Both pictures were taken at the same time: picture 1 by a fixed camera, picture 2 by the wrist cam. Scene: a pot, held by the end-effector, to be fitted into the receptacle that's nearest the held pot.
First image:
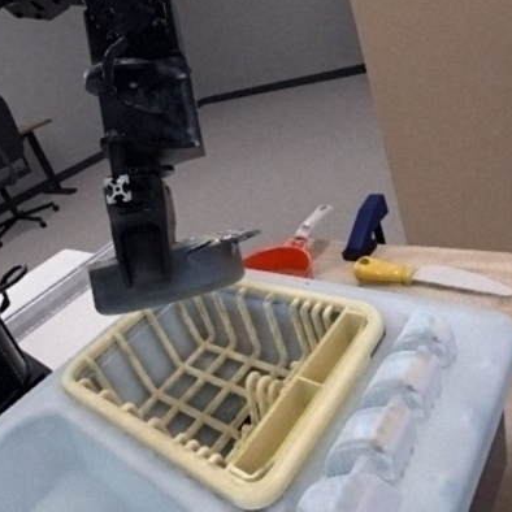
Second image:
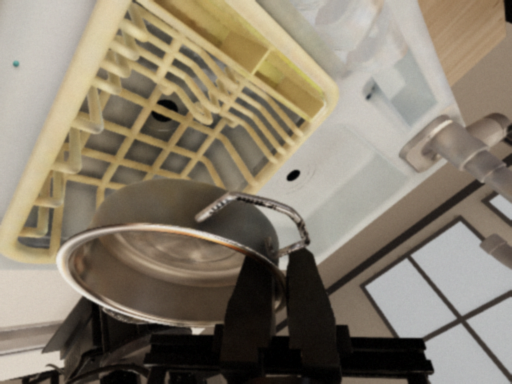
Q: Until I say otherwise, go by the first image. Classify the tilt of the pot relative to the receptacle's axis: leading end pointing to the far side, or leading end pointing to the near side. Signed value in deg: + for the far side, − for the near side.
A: -24.4
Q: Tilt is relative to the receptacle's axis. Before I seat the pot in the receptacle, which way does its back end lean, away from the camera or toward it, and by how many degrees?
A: Away from the camera, by 24.4 degrees.
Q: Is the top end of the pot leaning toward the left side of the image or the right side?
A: Right side
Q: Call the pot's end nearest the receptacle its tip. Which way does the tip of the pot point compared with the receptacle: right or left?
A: Left
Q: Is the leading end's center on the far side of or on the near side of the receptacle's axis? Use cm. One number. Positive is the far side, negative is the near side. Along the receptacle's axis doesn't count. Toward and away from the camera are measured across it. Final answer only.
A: +0.61
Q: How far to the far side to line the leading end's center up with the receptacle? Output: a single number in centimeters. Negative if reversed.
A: -0.61
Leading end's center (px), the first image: (174, 296)
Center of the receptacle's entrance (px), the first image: (207, 344)
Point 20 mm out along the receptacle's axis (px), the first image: (195, 319)
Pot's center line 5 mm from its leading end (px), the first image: (172, 288)
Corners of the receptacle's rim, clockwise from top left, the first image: (62, 374), (183, 271), (378, 308), (255, 491)
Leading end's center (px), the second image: (192, 235)
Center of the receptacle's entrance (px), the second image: (179, 175)
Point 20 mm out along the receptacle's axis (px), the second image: (188, 200)
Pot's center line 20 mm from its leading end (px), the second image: (183, 270)
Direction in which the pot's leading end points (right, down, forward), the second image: [0.05, -0.73, 0.68]
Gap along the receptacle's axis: 3.69 cm
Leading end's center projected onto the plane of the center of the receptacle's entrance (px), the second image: (175, 186)
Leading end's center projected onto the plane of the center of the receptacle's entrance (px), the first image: (195, 343)
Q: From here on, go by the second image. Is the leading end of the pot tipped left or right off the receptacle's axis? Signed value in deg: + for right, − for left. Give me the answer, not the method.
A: +26.5
